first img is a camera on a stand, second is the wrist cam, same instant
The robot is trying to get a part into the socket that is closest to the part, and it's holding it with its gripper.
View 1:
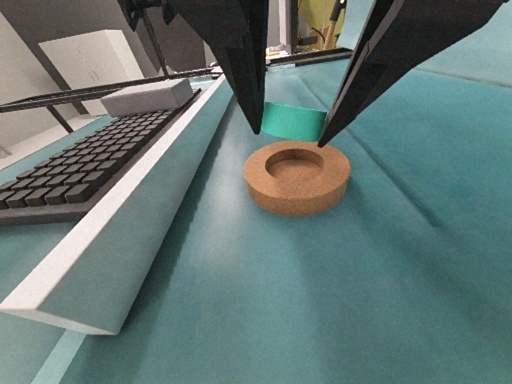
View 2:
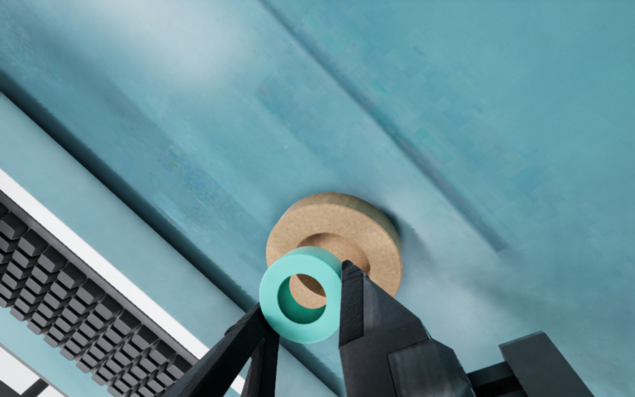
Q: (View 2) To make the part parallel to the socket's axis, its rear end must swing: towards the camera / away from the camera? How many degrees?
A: 21° away

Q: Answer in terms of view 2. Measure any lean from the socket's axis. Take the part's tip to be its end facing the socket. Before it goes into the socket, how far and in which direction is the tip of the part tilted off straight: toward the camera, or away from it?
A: 21° away from the camera
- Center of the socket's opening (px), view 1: (293, 163)
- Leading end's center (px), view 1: (289, 134)
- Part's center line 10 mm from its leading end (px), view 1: (292, 120)
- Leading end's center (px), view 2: (311, 286)
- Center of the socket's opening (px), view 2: (330, 267)
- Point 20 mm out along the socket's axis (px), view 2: (322, 289)
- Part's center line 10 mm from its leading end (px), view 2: (306, 292)
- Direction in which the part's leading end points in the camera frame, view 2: [0.22, -0.04, 0.98]
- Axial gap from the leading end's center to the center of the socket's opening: 21 mm
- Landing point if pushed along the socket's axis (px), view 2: (320, 262)
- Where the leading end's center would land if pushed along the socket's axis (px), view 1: (289, 159)
